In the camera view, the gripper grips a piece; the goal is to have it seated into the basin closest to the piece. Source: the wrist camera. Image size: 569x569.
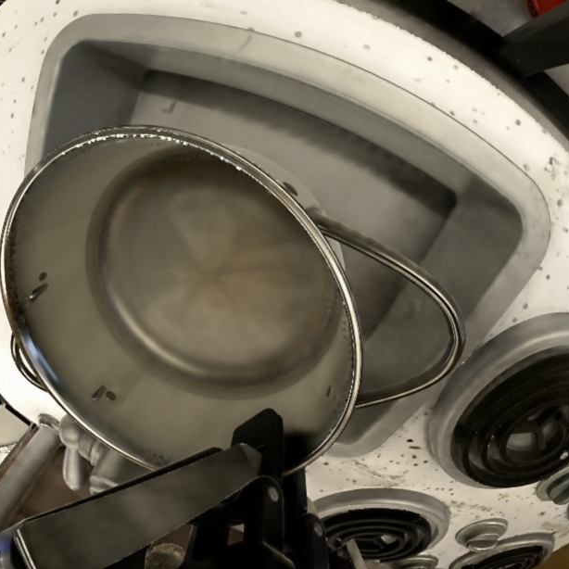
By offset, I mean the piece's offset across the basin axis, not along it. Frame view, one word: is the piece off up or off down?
down
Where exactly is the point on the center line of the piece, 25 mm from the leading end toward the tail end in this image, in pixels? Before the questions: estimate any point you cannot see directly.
[186, 302]
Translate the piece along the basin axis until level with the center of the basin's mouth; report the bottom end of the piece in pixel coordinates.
[213, 274]
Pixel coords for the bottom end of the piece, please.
[210, 276]
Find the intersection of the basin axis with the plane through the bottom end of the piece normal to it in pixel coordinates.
[212, 251]
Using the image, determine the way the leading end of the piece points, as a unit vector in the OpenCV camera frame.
[0.24, -0.58, 0.78]
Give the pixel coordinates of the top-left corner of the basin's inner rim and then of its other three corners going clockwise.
[64, 40], [534, 223], [349, 449], [35, 297]
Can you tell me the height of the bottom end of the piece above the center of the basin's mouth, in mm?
3
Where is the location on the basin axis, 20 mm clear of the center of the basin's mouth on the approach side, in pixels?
[197, 265]
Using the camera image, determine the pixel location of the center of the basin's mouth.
[215, 249]
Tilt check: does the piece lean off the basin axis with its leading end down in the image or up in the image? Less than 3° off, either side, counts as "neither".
neither
